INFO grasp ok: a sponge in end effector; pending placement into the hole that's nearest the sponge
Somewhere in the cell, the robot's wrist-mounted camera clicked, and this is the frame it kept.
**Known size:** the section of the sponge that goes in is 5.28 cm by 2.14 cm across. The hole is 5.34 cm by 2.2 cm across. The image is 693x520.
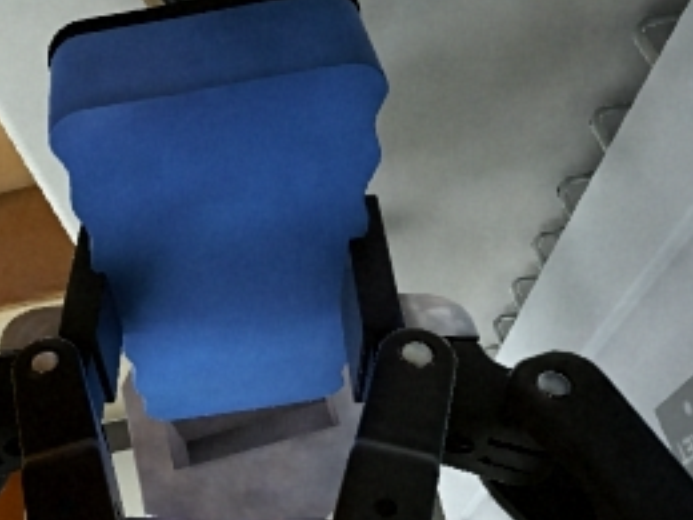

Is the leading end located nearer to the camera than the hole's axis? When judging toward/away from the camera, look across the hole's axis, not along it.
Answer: yes
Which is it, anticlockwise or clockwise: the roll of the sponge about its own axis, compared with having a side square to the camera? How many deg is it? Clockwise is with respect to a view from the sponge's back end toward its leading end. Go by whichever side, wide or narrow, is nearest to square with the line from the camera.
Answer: 4 deg anticlockwise
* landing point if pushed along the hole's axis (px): [258, 419]
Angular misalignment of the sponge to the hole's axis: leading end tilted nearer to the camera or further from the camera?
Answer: nearer
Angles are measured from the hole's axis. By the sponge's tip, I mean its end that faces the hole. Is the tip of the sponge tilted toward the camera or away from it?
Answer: toward
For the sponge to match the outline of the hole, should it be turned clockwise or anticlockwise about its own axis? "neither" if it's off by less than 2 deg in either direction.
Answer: anticlockwise
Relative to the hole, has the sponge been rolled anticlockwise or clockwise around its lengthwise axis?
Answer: clockwise
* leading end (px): [240, 375]
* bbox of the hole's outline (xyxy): [160, 361, 341, 471]
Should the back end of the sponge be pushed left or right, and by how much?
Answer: Left, 8°
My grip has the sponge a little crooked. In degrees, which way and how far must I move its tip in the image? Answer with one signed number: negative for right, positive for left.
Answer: -8°
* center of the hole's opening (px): [247, 415]
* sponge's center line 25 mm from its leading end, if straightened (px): [223, 335]
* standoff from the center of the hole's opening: 34.8 mm
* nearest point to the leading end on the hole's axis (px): [228, 371]
